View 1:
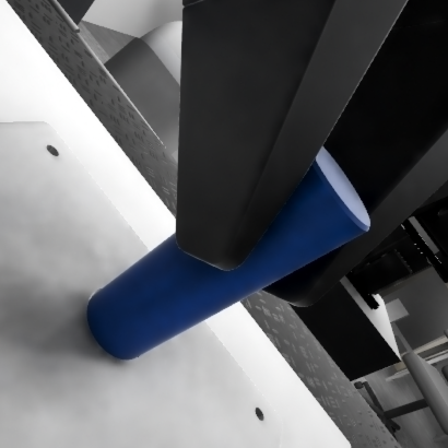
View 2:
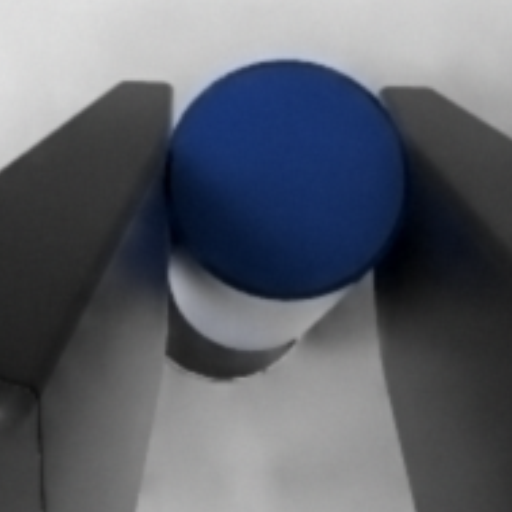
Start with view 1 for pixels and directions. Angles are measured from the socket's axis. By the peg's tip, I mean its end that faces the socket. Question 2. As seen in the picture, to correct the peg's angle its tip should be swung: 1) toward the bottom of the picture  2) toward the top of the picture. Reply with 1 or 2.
1
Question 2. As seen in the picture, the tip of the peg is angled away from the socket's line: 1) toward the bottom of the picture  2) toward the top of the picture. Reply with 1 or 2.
2
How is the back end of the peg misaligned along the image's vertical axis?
Tilted down
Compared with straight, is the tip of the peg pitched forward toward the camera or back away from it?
The tip is pitched back away from the camera.
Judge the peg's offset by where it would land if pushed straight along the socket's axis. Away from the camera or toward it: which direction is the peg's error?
Toward the camera.
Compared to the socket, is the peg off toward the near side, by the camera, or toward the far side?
Toward the near side, 3.6 mm.
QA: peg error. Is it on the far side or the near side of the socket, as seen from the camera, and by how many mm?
Near side, 3.6 mm
